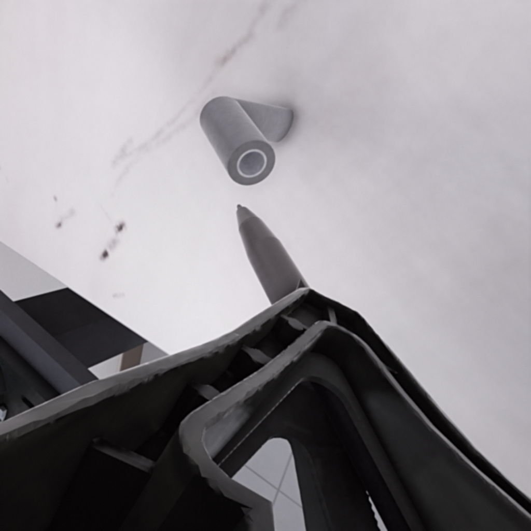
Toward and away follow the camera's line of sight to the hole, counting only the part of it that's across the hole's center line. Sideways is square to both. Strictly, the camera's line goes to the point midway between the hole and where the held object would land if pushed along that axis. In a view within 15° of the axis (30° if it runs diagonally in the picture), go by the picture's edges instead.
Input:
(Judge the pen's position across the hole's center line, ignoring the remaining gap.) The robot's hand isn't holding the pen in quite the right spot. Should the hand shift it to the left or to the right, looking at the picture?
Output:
It should shift it to the right.

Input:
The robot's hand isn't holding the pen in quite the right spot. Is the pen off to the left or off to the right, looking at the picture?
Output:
It's off to the left.

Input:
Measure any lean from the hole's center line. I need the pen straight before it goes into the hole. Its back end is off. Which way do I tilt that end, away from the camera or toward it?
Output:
Away from the camera.

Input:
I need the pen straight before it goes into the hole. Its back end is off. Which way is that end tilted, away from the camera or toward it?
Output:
Toward the camera.
